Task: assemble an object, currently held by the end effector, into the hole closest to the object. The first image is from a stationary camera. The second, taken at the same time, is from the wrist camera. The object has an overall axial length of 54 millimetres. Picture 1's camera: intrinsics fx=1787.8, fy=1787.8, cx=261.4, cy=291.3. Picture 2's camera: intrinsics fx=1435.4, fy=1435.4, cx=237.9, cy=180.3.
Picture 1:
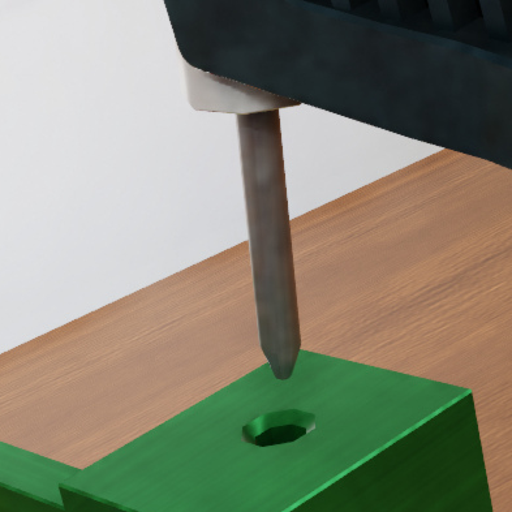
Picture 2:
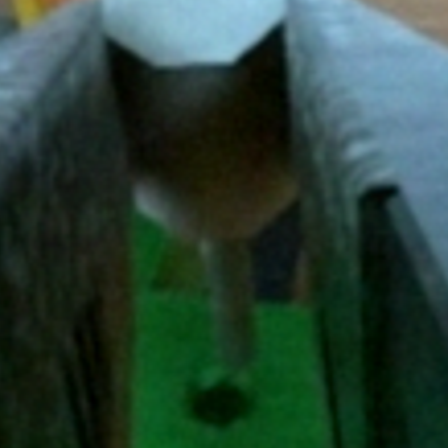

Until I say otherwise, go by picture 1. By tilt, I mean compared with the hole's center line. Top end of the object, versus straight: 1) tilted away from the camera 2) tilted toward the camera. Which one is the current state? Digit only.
2

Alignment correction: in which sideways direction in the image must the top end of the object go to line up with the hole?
Left

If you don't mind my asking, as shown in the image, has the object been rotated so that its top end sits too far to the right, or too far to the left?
Its top end sits 5.9° too far to the right.

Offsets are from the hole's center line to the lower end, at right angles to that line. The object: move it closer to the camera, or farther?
Closer

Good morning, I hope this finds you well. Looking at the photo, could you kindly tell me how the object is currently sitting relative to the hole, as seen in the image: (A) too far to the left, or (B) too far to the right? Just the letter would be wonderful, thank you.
B

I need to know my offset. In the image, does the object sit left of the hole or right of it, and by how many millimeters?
Right of it, 2 mm

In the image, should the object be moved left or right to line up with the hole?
Left
